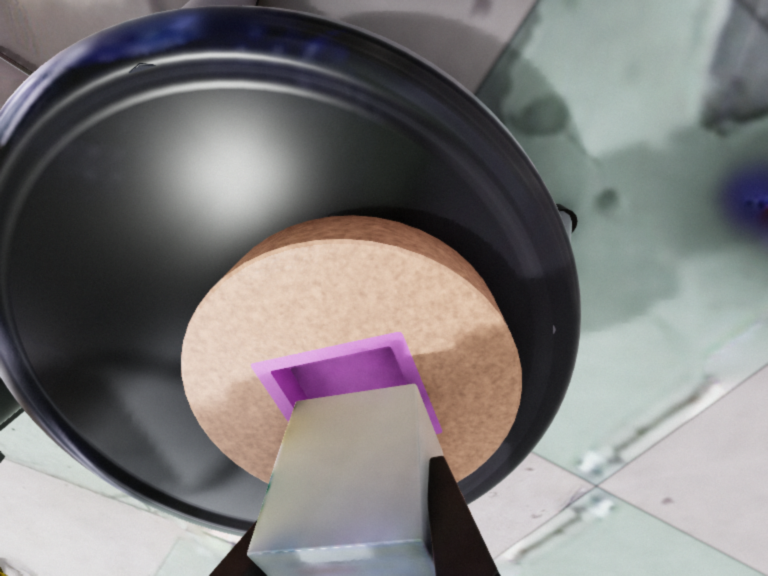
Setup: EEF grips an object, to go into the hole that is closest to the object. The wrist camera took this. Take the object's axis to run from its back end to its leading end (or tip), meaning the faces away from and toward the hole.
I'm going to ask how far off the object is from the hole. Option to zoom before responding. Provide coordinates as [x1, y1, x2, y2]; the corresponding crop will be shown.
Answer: [190, 226, 540, 576]
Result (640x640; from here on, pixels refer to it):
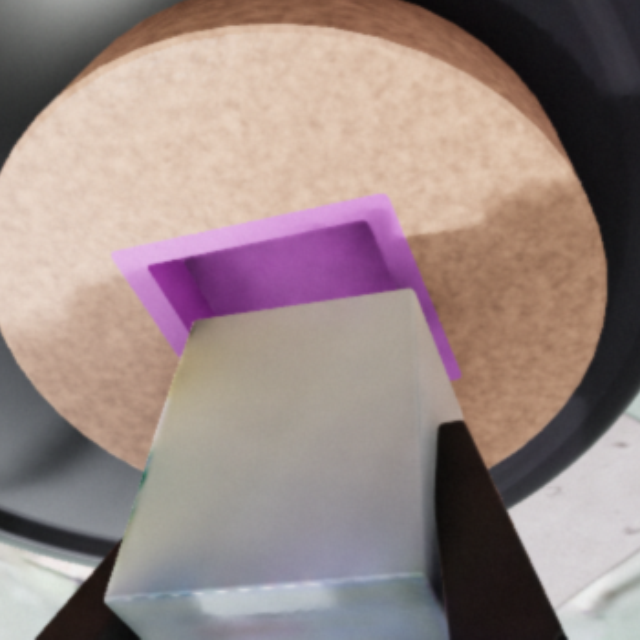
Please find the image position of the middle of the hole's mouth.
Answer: x=293, y=317
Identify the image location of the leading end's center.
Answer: x=333, y=369
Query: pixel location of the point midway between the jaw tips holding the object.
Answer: x=338, y=455
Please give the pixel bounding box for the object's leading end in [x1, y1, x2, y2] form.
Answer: [193, 277, 463, 445]
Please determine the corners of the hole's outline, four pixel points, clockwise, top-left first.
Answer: x=146, y=266, x=369, y=210, x=429, y=367, x=229, y=409
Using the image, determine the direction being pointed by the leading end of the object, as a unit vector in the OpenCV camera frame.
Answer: [0.05, -0.50, 0.87]
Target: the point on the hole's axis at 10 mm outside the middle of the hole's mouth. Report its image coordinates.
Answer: x=286, y=358
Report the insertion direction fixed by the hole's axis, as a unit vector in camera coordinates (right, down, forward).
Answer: [0.04, -0.45, 0.89]
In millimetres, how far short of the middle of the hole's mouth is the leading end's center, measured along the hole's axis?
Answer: 12 mm
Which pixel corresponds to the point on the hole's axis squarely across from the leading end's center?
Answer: x=285, y=365
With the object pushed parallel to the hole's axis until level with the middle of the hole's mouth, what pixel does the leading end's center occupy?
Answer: x=337, y=321
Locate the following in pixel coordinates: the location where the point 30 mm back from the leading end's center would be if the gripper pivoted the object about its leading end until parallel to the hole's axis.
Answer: x=319, y=543
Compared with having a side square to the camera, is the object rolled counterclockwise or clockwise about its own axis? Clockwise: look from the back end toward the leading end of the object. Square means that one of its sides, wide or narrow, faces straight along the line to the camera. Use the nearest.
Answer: Counterclockwise
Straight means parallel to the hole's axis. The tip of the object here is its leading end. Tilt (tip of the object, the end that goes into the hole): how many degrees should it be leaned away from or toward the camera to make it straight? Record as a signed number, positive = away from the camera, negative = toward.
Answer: 4°
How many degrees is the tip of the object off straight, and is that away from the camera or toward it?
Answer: 4°, toward the camera
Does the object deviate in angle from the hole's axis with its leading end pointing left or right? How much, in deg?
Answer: 0 degrees
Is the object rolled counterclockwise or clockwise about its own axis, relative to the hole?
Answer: Clockwise
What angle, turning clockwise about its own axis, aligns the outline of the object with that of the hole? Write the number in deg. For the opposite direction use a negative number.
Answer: -2
